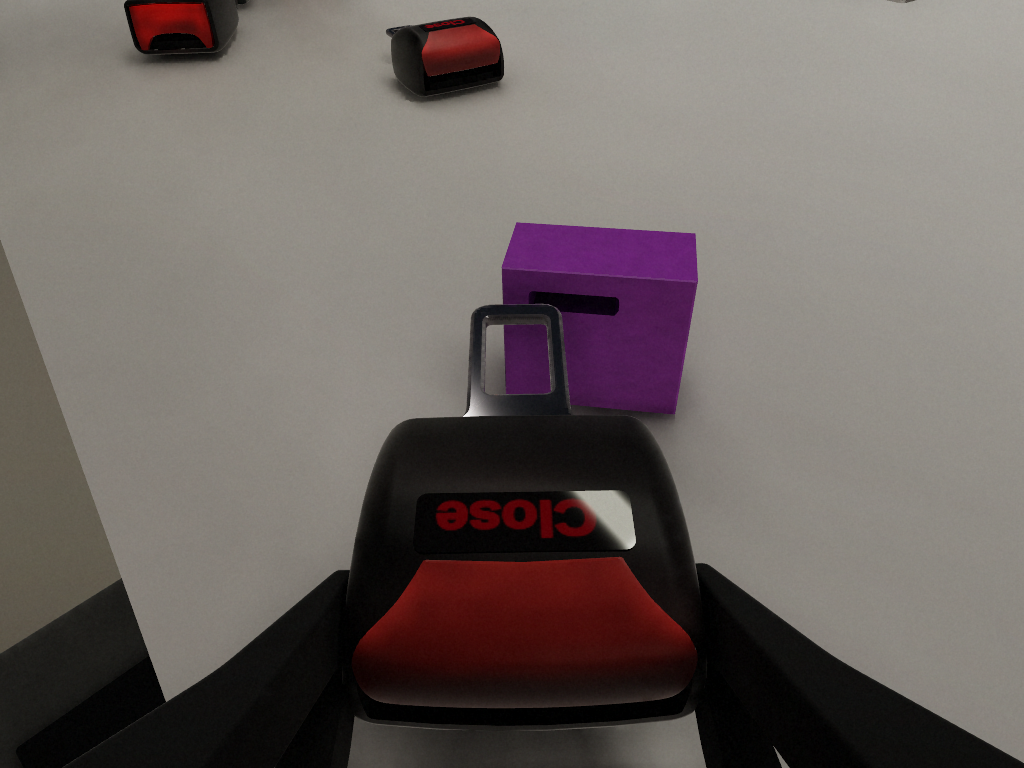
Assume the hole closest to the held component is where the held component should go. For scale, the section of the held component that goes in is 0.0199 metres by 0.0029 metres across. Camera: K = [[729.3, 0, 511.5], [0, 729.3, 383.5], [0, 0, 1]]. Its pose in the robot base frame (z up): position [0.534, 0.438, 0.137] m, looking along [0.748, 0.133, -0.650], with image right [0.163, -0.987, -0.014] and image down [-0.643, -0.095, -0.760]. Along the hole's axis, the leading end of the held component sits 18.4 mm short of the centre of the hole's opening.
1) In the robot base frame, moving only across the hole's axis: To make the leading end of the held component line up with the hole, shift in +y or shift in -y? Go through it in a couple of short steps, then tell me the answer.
Move right ≈ 12.9 mm, along [0.00, -0.99, -0.17]
Move away from the camera ≈ 8.1 mm, along [0.00, 0.17, -0.99]
y: 12.9 × -0.99 + 8.1 × 0.17 = -11.4 mm
So: -y
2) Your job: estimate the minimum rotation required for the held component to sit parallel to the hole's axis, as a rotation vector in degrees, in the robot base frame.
[0, 4, -10]
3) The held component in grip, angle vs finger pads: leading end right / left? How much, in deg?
0 degrees
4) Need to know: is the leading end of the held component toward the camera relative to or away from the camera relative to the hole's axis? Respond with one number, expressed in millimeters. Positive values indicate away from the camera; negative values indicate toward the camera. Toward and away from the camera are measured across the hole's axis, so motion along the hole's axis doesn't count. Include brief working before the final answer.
Leading end at (516, 307), hole at (573, 303)
Gap along the axis ≈ 18.4 mm
Pushed straight in, it lands at (528, 264)
Its miss has a component of 28.1 px toward the camera
Scale that way ≈ 3.45 px/mm
Offset = 28.1 / 3.45 = 8.1 mm
So: -8.1
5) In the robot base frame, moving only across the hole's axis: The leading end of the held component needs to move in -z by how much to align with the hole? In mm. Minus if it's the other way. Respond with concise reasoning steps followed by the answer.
Move right ≈ 12.9 mm, along [0.00, -0.99, -0.17]
Move away from the camera ≈ 8.1 mm, along [0.00, 0.17, -0.99]
z: 12.9 × -0.17 + 8.1 × -0.99 = -10.2 mm
So: 10.2
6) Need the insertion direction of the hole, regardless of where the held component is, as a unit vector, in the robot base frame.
[1.00, 0.00, 0.00]
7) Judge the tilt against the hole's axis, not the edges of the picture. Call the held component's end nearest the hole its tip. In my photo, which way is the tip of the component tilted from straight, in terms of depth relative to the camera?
Toward the camera
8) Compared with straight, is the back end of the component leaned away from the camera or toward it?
Away from the camera
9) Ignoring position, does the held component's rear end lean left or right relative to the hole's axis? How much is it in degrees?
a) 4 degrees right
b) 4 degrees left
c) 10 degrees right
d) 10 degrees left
c
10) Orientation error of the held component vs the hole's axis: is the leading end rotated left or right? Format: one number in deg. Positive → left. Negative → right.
10
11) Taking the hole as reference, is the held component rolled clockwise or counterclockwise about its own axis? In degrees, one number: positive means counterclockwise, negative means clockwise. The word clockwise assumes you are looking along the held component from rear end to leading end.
-1
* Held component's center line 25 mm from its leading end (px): (517, 386)
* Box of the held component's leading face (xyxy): [476, 302, 556, 313]
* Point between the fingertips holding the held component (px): (521, 598)
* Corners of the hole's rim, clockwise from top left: (528, 290), (619, 297), (618, 316), (528, 309)
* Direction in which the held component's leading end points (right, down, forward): [-0.01, -0.70, 0.71]
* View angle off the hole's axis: 34 degrees
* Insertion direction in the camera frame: [0.16, -0.64, 0.75]
